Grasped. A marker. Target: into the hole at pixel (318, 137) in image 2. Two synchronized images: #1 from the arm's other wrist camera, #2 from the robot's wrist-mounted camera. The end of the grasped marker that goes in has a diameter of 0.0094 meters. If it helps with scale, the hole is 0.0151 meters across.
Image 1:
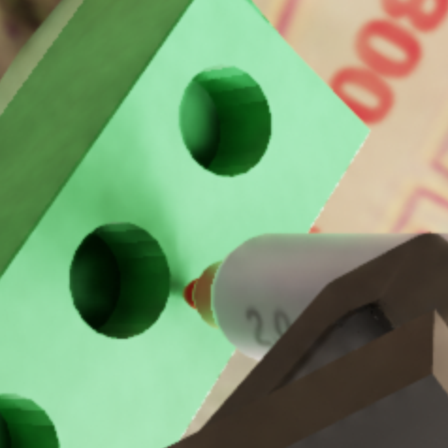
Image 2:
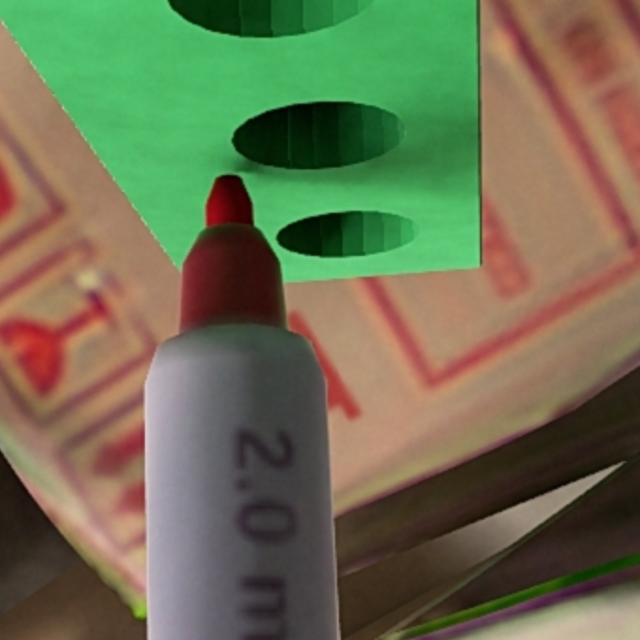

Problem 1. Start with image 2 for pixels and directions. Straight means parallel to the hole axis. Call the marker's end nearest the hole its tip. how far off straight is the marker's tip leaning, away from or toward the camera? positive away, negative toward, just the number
+4°
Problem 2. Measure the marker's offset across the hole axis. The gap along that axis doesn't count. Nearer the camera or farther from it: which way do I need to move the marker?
Nearer the camera.
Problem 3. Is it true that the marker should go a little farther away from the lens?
No
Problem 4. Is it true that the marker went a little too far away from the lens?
Yes
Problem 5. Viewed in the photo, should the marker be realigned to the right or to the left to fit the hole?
Right
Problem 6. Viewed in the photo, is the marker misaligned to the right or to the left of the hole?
Left
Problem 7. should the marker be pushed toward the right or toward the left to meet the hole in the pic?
toward the right
